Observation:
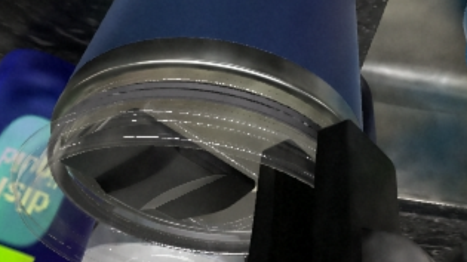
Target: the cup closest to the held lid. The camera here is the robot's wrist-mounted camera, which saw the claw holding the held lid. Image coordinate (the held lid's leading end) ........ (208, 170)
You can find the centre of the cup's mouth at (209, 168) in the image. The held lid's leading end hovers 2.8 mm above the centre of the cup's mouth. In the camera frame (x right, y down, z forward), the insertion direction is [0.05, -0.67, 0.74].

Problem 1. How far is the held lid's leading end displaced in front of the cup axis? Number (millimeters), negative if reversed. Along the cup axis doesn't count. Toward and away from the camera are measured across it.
3.6
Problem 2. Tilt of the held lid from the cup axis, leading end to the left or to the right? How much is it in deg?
0 degrees
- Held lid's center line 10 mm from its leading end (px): (200, 204)
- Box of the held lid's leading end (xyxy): [59, 72, 351, 234]
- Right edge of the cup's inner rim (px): (347, 193)
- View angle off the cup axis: 60 degrees
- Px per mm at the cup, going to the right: 3.5
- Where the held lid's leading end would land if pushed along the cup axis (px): (210, 161)
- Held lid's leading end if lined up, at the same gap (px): (207, 177)
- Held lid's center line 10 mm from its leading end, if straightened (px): (200, 204)
